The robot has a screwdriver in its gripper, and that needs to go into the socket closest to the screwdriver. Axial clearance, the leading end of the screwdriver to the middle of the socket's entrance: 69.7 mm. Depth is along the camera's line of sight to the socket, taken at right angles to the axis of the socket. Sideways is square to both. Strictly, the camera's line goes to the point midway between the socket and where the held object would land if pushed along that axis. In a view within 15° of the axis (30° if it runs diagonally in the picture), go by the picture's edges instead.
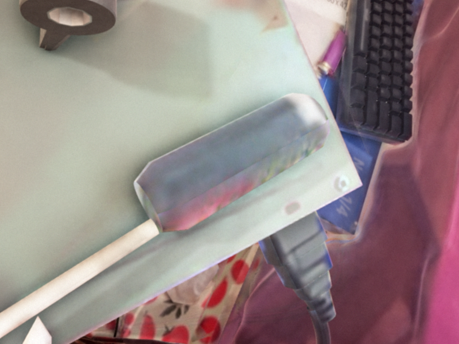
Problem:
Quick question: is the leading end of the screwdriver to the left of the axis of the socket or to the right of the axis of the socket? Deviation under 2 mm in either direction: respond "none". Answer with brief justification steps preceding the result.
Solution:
Leading end at [37, 316], socket at [70, 17]
Gap along the axis ≈ 69.7 mm
Pushed straight in, it lands at [51, 23]
Its miss has a component of 18.7 px to the left
Scale that way ≈ 4.39 px/mm
Offset = 18.7 / 4.39 = 4.3 mm
Answer: left
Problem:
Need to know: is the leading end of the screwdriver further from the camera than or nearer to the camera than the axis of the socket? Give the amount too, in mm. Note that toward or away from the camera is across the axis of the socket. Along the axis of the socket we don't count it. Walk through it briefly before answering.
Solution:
Leading end at [37, 316], socket at [70, 17]
Gap along the axis ≈ 69.7 mm
Pushed straight in, it lands at [51, 23]
Its miss has a component of 8.2 px further from the camera
Scale that way ≈ 1.71 px/mm
Offset = 8.2 / 1.71 = 4.8 mm
Answer: 4.8 mm further
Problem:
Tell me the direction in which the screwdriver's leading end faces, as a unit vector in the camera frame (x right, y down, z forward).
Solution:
[-0.08, -0.98, 0.20]
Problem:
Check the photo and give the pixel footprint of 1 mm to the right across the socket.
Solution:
4.4
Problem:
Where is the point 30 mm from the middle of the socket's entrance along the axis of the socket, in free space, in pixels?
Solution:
[66, 132]
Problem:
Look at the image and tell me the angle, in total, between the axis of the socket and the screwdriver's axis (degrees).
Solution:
2
